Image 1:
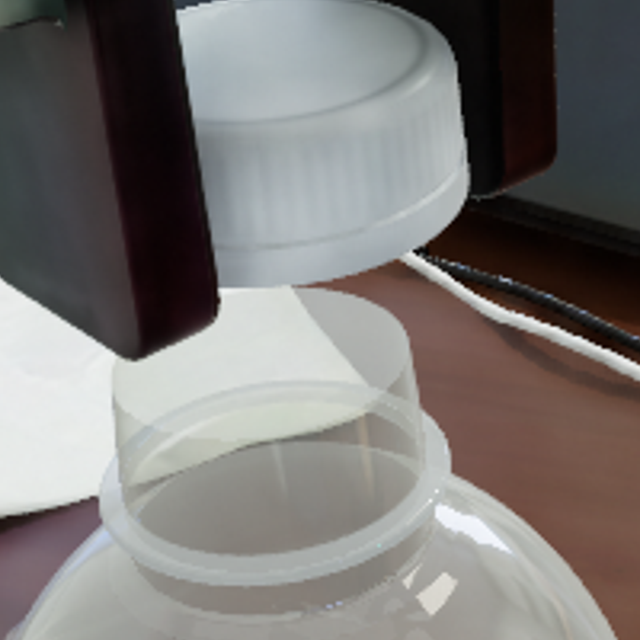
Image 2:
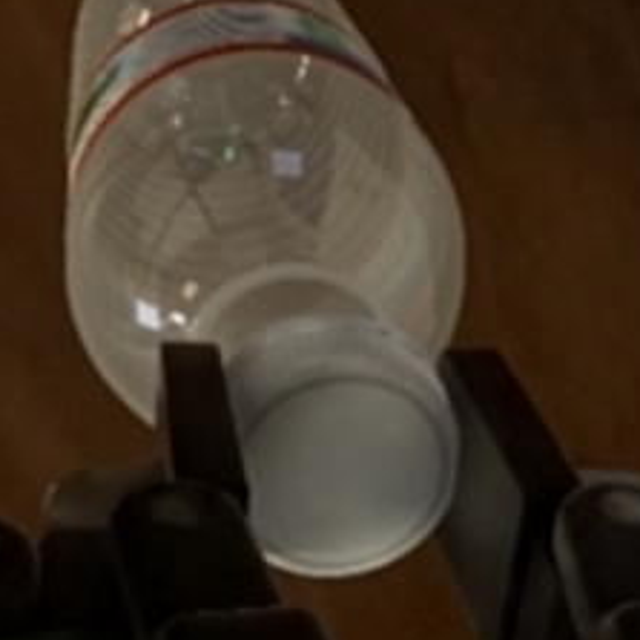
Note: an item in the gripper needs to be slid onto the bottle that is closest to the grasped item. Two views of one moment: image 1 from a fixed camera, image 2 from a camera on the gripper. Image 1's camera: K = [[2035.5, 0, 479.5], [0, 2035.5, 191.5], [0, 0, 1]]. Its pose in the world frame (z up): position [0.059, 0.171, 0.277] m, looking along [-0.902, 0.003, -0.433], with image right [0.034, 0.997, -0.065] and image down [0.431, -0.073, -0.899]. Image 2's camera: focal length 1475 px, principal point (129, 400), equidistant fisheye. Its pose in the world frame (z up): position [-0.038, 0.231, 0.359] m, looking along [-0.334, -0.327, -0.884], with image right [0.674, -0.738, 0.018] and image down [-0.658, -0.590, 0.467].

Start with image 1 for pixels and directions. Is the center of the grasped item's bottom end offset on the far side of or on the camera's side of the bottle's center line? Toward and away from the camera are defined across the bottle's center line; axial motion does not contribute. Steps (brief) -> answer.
Image 1: leading end at (281, 197), bottle at (260, 358)
Image 2: leading end at (325, 425), bottle at (303, 403)
Let g be the gap along the axis, d the offset away from image 1's camera, and s the offset to the right in image 1
s ≈ 3.2 mm
In image 1 it looks 12.0 mm out along the axis: 0.87 g + 0.49 d - 0.01 s = 12.0
In image 2 it looks 1.9 mm across the axis (right is positive): -0.79 d - 0.62 s = 1.9
Solving: g = 16.6 mm, d = -4.9 mm
Answer: Camera's side
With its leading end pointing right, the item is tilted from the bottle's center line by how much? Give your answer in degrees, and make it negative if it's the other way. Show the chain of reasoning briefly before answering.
Leading end at (281, 197)
10 mm back along its center line: (267, 77)
If it were straight, that would be at (266, 76)
The difference has a component of 1.1 px right
At about 13.54 px/mm, that's 1.1 / 13.54 = 0.1 mm
Its back end leans asin(0.1 / 10) = 1° that way, so its leading end points left
Answer: -1
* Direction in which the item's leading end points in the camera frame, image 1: [0.05, 0.89, 0.45]
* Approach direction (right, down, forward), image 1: [0.07, 0.90, 0.43]
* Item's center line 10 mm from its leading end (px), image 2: (338, 467)
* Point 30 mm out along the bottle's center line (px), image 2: (335, 531)
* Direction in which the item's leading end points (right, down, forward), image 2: [-0.03, -0.45, 0.89]
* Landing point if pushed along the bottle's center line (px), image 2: (307, 362)
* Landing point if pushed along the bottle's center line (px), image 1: (303, 383)
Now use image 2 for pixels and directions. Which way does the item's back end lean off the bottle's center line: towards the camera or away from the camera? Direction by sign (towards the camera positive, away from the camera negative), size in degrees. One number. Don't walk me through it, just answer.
+1
